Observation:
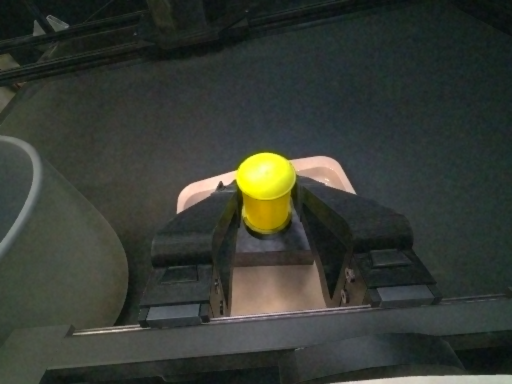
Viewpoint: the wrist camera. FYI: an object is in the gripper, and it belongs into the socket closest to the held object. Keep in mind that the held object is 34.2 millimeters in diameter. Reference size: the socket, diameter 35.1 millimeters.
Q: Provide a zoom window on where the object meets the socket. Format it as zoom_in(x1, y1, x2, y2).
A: zoom_in(210, 130, 360, 280)
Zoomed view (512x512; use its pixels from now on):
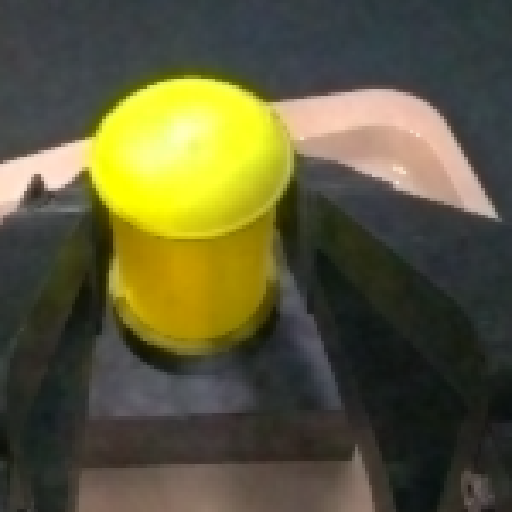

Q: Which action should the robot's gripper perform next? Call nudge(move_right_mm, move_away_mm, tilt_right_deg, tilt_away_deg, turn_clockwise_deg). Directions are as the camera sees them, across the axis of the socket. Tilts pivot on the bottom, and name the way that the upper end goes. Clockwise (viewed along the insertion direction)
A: nudge(-0.3, -2.0, -4, 2, 0)
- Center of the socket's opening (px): (196, 298)
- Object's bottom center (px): (194, 278)
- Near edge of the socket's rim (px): (210, 375)
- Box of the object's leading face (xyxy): [110, 210, 278, 355]
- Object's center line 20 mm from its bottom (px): (192, 224)
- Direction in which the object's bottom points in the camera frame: [0.05, 0.57, 0.82]
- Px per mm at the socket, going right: 4.8
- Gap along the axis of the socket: 4.5 mm
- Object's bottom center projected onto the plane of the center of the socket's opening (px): (196, 289)
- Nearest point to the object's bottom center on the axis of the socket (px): (194, 287)
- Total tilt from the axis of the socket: 5°
